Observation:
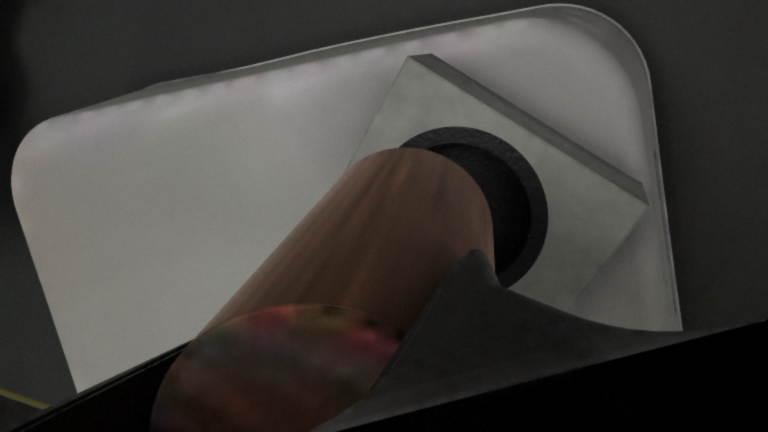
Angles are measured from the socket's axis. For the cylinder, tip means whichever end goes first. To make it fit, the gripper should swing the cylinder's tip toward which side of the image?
Right
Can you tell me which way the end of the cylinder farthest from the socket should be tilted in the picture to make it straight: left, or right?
Left
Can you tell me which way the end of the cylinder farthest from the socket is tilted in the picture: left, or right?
Right
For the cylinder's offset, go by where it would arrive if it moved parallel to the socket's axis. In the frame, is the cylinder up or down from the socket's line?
It's up from the line in the frame.
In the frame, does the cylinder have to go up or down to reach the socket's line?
It has to go down in the frame.
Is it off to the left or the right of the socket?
left
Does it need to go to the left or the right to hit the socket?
right
